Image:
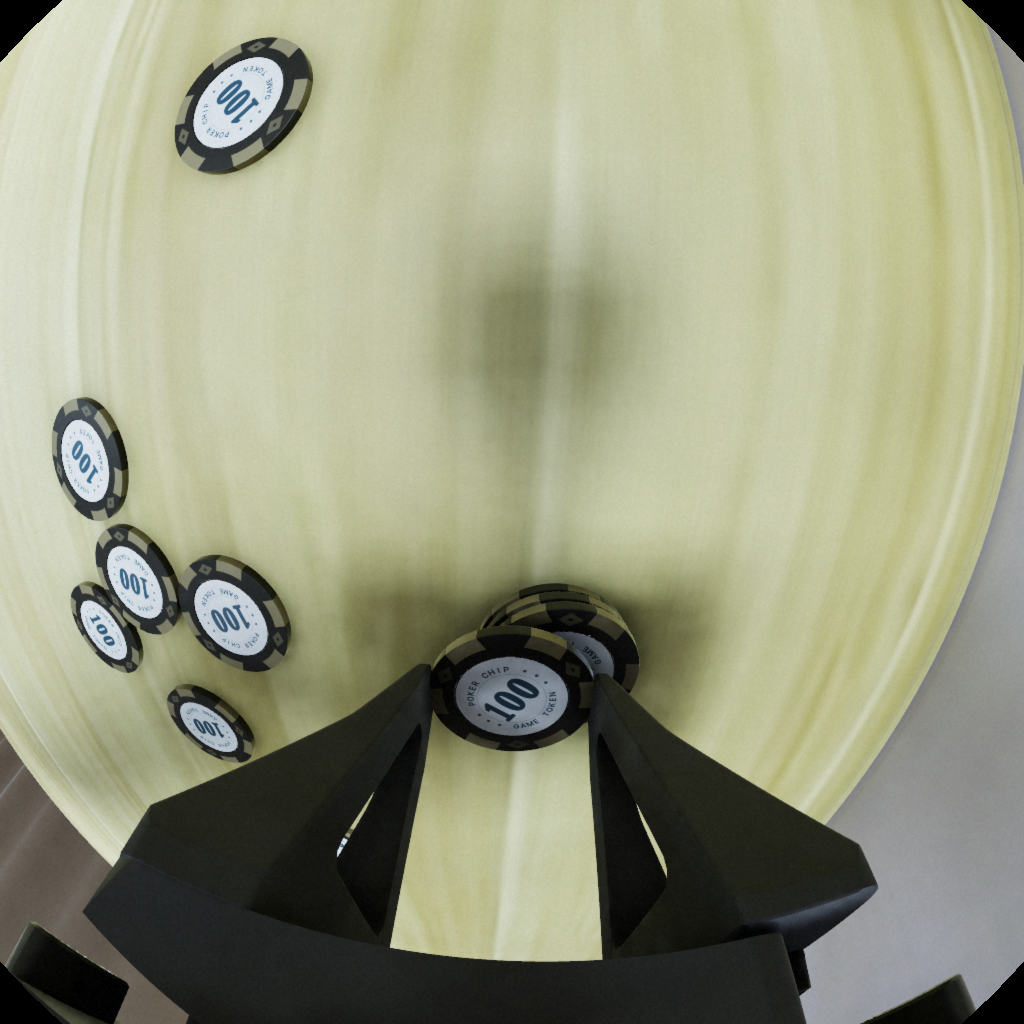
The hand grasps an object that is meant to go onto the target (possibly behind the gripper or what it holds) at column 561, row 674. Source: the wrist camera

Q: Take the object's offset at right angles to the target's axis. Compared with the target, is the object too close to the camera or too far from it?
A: Too far
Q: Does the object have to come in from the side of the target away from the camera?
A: Yes
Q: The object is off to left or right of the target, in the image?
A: Left
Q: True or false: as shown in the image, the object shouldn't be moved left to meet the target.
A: True
